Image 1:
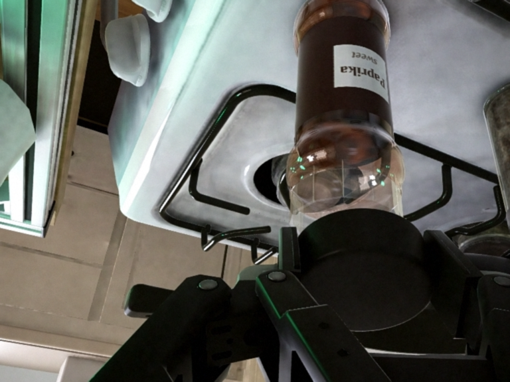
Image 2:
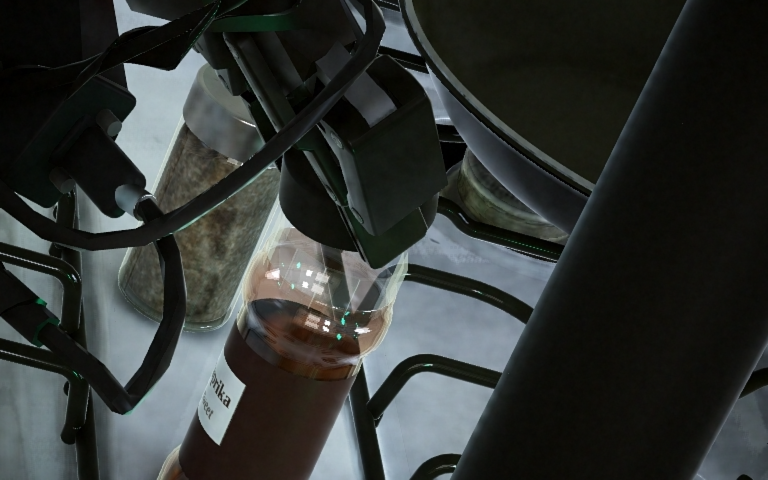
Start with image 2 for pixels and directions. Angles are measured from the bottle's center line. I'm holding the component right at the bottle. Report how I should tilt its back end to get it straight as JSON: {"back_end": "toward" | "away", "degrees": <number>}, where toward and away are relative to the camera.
{"back_end": "away", "degrees": 13}
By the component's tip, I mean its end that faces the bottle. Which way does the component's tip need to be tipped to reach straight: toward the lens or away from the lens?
Toward the lens, by 13°.
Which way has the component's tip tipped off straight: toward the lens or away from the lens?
Away from the lens, by 13°.
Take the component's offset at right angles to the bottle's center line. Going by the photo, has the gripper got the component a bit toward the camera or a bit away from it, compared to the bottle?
A bit away from the camera, 6.2 mm.
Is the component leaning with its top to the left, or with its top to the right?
Top to the left
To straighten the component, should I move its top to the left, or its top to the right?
Top to the right
